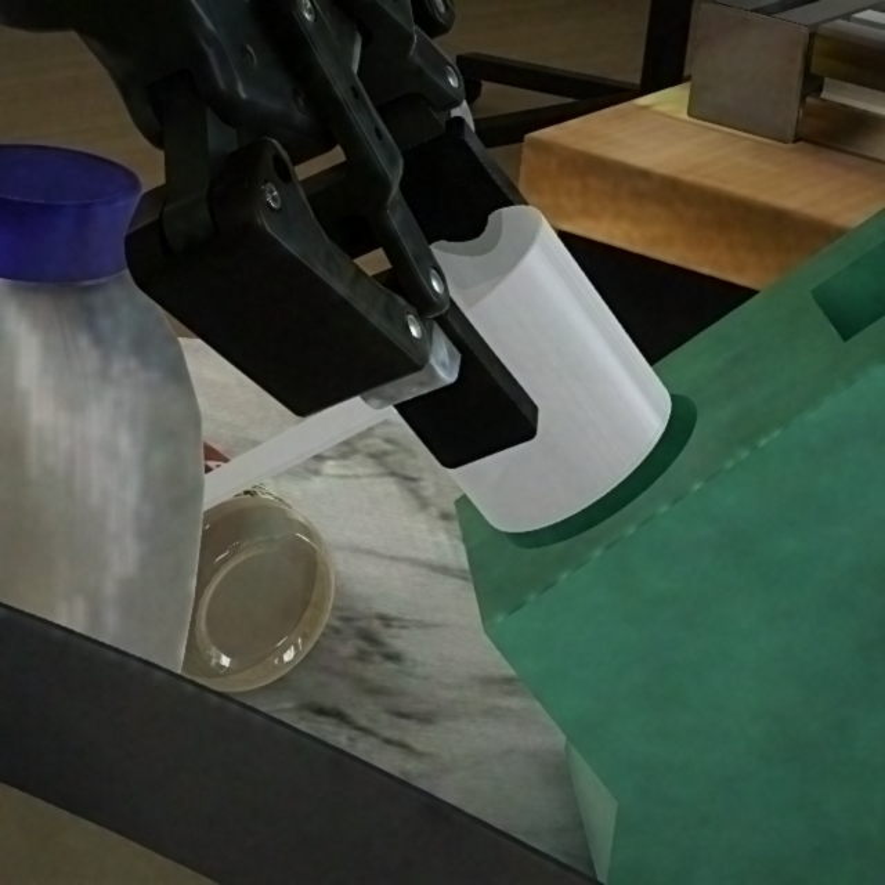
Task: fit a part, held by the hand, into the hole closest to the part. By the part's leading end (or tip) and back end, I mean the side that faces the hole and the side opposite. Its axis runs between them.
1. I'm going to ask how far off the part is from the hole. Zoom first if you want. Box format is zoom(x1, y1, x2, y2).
zoom(320, 170, 810, 660)
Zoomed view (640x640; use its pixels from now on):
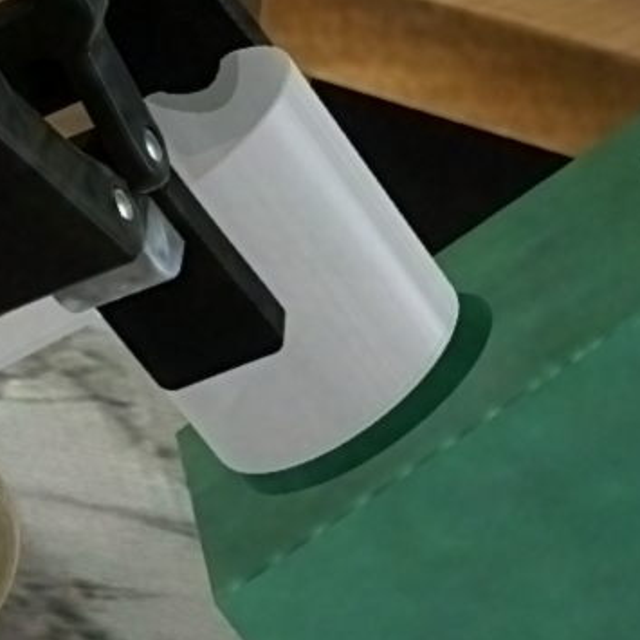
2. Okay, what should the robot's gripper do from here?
Shift the part 2 mm right and 6 mm towards the camera. Then guide it straight in.
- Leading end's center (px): (340, 378)
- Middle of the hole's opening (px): (365, 392)
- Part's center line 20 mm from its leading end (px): (269, 283)
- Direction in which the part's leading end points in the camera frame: [0.56, 0.74, 0.37]
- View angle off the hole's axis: 67.6°
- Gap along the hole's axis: 2 mm
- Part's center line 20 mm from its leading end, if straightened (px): (268, 283)
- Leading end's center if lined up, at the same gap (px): (358, 382)
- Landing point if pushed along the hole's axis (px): (347, 388)
